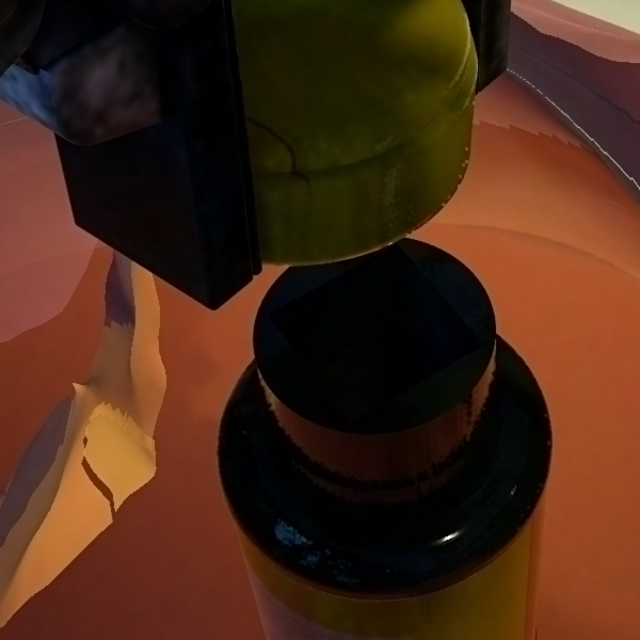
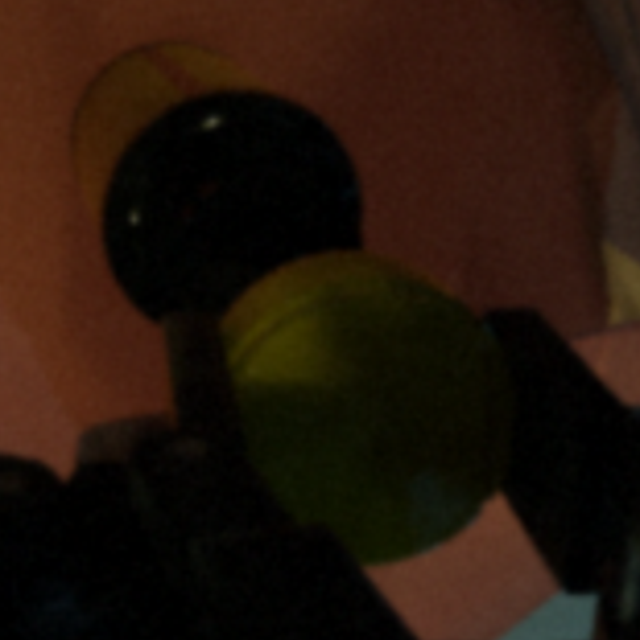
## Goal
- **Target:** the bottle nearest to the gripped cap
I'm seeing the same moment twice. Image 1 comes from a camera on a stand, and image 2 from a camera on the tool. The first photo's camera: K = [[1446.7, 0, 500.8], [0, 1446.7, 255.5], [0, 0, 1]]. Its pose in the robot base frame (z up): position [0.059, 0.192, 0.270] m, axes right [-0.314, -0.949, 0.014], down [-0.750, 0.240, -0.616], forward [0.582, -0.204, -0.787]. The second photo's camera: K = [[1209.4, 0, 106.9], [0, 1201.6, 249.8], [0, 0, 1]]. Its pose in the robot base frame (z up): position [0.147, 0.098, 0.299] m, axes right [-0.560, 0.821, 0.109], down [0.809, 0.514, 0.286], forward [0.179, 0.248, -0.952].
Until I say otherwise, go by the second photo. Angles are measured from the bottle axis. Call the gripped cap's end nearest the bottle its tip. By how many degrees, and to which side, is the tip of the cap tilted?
5° to the right
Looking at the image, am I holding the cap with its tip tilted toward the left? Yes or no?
No
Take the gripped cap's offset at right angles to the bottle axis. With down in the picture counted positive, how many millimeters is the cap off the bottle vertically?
6.8 mm
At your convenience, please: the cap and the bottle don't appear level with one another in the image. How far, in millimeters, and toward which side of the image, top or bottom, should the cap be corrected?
Toward the top, 6.8 mm
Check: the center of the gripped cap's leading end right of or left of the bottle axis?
right
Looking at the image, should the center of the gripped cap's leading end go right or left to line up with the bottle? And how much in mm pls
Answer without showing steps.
left, 2.5 mm
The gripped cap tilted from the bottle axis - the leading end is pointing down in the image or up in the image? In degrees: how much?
up, 2°
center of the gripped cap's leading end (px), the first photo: (299,141)
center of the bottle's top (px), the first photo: (374,329)
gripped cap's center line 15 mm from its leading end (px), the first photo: (290,37)
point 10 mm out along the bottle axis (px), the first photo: (370,284)
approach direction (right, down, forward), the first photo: [-0.01, 0.62, 0.79]
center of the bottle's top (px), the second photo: (268,264)
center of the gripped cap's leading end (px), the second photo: (342,383)
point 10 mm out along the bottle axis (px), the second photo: (283,283)
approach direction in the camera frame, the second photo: [-0.11, -0.29, 0.95]
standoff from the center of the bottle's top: 34.8 mm
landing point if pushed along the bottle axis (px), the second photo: (281,302)
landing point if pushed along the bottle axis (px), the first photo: (324,316)
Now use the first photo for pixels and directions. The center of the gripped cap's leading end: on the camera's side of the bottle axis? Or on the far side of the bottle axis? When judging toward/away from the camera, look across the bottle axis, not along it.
far side
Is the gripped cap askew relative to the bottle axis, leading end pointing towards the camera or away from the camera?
towards
